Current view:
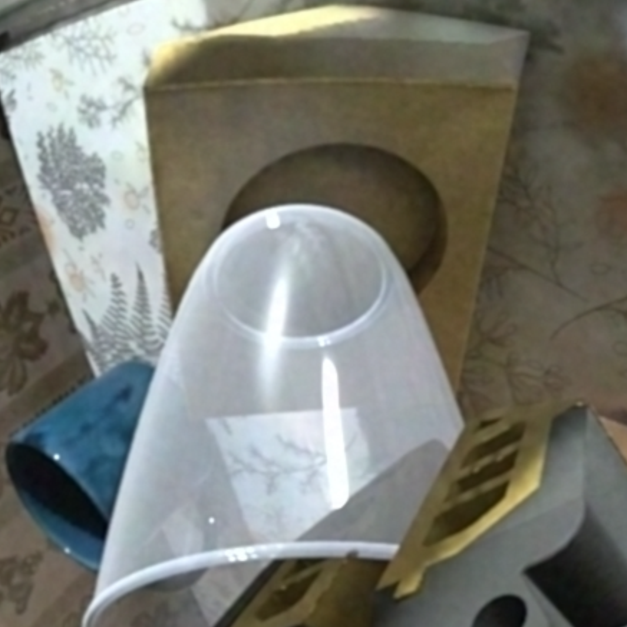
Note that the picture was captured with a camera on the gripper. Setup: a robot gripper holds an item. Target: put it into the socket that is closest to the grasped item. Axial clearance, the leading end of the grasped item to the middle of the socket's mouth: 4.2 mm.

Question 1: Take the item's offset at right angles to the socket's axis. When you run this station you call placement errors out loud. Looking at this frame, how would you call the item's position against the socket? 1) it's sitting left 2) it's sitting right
1
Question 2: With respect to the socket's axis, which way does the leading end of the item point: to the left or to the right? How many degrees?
Right, 4.2°
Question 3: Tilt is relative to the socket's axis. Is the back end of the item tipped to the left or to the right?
left
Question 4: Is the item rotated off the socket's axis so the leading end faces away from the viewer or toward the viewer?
Toward
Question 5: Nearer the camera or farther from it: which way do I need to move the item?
Nearer the camera.
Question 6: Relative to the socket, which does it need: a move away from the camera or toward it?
toward
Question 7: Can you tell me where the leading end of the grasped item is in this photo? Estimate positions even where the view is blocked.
(299, 279)
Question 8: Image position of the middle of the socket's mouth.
(334, 245)
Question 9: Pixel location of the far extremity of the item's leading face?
(309, 343)
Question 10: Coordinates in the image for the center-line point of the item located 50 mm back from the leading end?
(300, 441)
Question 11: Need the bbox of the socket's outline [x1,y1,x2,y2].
[218, 142, 448, 332]
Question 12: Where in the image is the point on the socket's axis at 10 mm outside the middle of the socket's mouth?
(338, 268)
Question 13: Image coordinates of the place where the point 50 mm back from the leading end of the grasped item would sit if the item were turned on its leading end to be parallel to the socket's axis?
(314, 425)
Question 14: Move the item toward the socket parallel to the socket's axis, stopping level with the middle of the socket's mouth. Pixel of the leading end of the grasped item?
(298, 269)
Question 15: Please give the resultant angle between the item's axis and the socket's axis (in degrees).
7.0°
